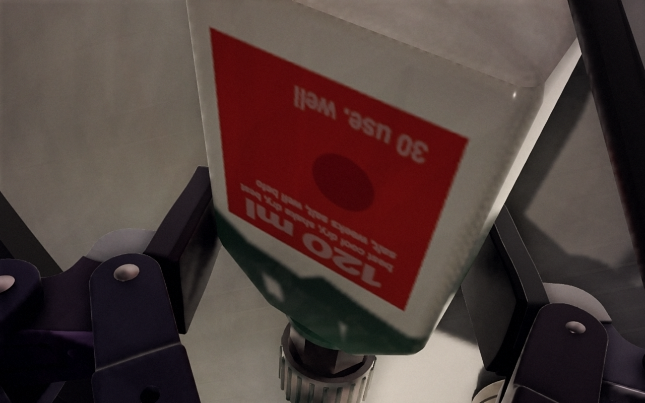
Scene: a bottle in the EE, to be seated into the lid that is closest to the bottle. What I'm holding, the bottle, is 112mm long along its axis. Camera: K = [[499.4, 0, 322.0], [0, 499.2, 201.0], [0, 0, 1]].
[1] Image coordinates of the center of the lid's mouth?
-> x=329, y=342

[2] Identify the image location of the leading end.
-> x=330, y=335

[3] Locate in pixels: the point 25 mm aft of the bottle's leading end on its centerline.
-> x=338, y=291

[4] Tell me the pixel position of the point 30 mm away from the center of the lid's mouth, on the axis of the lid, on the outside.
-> x=338, y=276

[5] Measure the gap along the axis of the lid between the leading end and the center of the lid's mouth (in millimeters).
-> 5.7

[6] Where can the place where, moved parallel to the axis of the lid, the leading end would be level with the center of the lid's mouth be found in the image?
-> x=328, y=346

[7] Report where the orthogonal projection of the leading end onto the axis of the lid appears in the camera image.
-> x=331, y=331

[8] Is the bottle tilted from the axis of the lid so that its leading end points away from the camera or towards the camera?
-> away

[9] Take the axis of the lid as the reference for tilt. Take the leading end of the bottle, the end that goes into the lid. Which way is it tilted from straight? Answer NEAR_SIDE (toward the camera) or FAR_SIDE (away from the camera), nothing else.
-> FAR_SIDE

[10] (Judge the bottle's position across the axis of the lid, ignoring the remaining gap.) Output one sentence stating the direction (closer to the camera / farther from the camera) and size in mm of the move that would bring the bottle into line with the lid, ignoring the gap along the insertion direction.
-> Move it 1.6 mm farther from the camera.
